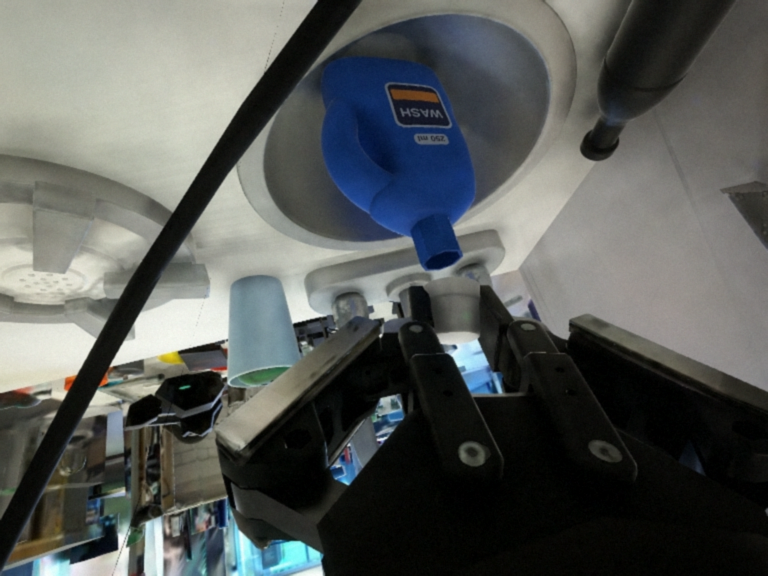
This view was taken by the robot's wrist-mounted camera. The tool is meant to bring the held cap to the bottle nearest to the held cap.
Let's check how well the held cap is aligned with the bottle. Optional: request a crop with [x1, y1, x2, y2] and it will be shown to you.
[360, 230, 500, 370]
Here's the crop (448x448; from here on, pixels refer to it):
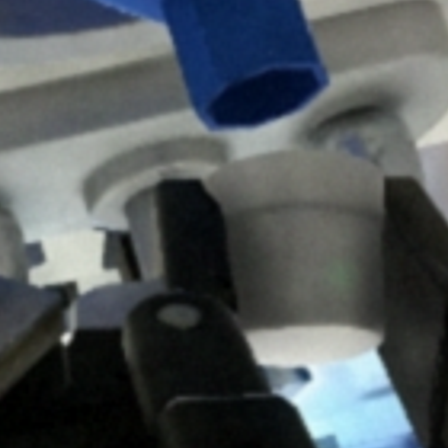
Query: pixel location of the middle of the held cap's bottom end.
(289, 186)
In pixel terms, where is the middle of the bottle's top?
(263, 98)
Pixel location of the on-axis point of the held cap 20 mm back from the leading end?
(300, 326)
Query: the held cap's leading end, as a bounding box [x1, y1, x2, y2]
[197, 147, 383, 220]
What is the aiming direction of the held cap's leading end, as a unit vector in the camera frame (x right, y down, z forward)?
[0.00, -0.92, 0.39]
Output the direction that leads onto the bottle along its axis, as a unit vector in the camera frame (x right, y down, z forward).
[-0.24, -0.89, 0.39]
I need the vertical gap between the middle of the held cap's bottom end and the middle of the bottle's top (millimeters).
14.2 mm
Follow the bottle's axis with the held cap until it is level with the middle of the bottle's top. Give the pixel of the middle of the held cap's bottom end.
(258, 98)
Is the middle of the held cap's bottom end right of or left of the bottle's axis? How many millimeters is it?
left, 0.6 mm
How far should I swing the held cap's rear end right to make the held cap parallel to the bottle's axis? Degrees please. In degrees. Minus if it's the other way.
14
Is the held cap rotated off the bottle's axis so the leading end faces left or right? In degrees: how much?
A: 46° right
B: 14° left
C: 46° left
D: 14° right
D
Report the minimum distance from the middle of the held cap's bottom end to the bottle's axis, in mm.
0.7 mm
